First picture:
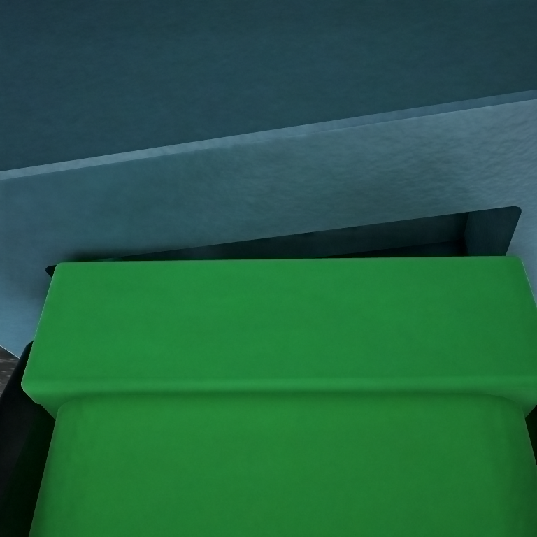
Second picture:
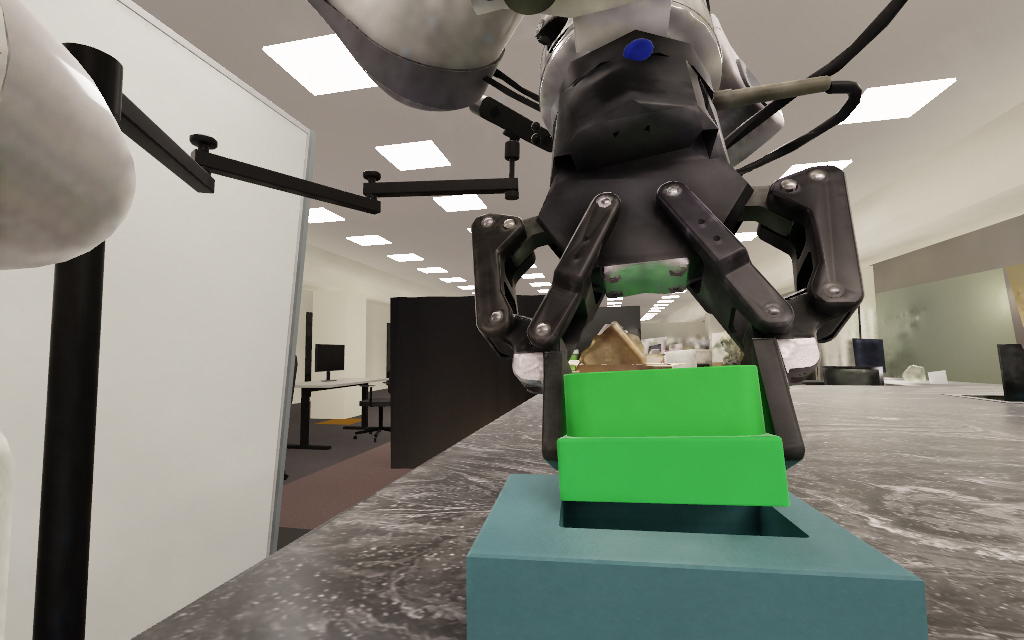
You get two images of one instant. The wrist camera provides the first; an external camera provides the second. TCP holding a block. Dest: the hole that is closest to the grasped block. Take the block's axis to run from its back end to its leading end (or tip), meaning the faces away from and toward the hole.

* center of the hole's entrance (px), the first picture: (287, 295)
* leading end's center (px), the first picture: (286, 317)
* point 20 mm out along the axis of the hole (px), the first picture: (295, 416)
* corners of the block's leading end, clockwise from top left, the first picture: (52, 261), (524, 254), (466, 360), (112, 363)
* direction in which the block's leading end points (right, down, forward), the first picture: [0.01, -0.82, 0.58]
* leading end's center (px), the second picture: (665, 492)
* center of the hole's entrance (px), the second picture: (667, 509)
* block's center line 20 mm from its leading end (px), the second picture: (659, 428)
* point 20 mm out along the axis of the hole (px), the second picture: (665, 445)
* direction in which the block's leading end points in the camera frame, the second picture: [0.04, 0.98, -0.17]
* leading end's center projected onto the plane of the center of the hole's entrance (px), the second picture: (665, 507)
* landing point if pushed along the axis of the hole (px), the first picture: (284, 289)
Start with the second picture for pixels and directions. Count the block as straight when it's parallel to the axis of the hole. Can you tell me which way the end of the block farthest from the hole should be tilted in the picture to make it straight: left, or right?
Right
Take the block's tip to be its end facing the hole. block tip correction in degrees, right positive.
-3
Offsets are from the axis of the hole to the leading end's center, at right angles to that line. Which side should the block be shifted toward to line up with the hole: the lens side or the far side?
the lens side
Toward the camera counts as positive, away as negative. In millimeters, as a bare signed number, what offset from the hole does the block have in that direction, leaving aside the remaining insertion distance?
-1.9
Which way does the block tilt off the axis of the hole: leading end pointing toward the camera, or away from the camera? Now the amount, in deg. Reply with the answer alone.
5 deg toward
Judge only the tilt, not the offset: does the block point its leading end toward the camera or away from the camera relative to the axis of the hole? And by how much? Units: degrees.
5 deg toward
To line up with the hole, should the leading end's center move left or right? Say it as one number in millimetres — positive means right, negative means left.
0.5
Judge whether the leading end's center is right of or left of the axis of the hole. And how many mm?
0.5 mm left
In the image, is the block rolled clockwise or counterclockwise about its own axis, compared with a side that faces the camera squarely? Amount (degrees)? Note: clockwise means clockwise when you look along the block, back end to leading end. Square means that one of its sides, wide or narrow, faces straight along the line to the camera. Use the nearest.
2 deg counterclockwise
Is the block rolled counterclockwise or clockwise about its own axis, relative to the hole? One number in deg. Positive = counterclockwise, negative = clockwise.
-8
